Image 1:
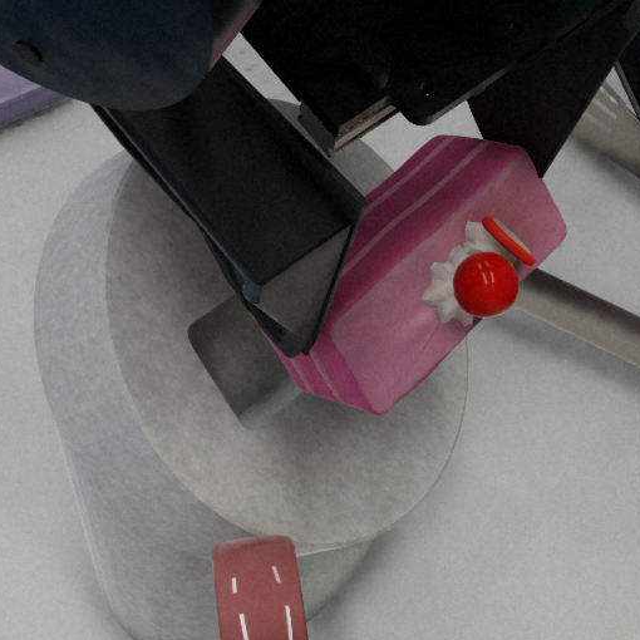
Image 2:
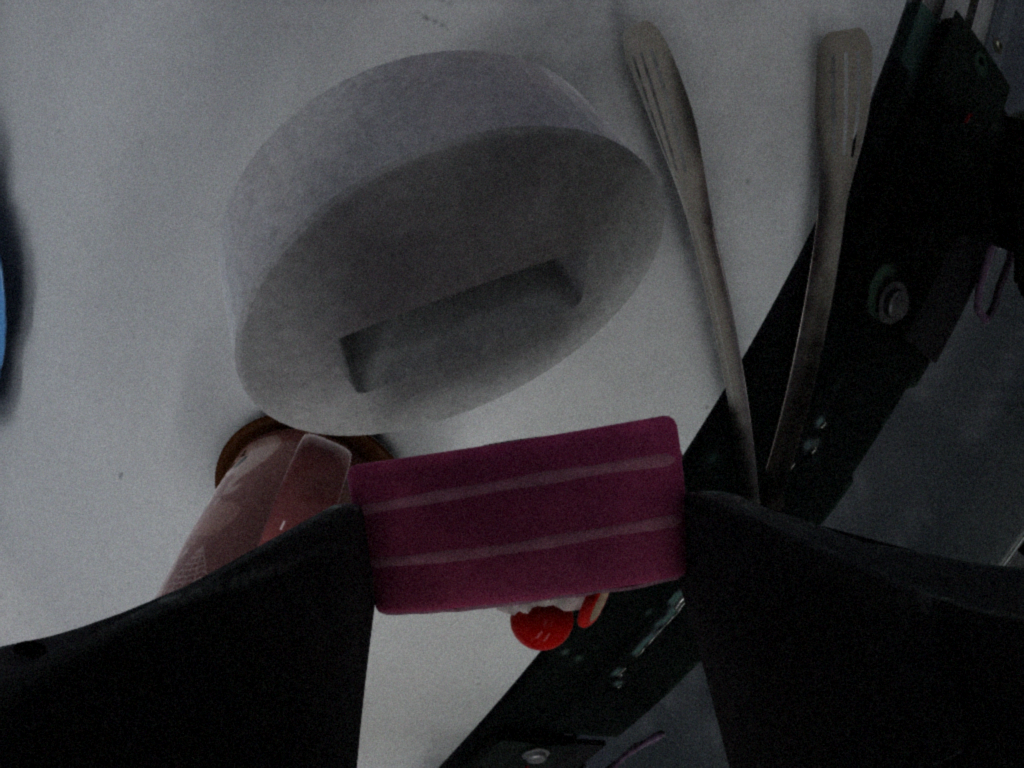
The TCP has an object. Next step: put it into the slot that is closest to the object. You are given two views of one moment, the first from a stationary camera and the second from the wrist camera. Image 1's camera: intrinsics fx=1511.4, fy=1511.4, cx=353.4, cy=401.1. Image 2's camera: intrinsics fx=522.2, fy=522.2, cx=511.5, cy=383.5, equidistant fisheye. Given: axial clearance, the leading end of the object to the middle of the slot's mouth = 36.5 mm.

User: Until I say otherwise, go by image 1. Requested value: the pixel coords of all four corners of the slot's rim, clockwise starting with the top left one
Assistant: (182, 331), (350, 206), (407, 304), (249, 437)

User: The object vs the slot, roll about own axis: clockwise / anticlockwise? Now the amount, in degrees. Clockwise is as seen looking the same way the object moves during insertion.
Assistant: Anticlockwise, 10.1°

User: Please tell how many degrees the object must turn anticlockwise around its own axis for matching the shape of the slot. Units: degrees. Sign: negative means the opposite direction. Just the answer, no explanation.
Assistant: -10.1

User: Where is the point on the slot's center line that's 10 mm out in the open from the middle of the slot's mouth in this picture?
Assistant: (327, 307)

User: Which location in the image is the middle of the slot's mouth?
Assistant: (303, 317)

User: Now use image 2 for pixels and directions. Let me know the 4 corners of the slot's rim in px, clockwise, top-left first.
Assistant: (324, 344), (593, 241), (579, 306), (359, 396)

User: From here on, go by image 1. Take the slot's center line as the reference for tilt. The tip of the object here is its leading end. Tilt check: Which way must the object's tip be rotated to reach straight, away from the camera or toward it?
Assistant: The tip must be rotated 13.0° toward the camera.

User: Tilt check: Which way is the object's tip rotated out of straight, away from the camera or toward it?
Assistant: The tip is rotated 13.0° away from the camera.

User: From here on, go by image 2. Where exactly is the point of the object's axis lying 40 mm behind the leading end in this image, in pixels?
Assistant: (541, 617)

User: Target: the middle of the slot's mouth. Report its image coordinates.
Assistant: (469, 322)

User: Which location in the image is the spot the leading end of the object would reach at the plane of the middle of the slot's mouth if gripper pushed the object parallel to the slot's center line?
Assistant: (452, 310)

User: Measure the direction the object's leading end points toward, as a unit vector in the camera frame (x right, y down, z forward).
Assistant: [-0.14, -0.98, 0.15]

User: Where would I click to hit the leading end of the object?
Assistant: (516, 440)

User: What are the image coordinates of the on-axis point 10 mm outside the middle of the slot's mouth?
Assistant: (484, 353)

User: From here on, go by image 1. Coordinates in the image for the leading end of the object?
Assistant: (370, 257)

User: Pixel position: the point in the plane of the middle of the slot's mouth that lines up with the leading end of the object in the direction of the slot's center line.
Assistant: (277, 297)

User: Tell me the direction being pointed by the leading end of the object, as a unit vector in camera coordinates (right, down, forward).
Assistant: [-0.57, -0.17, 0.80]

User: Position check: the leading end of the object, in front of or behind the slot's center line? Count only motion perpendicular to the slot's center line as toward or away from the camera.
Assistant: In front

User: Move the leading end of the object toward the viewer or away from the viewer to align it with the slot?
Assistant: Away
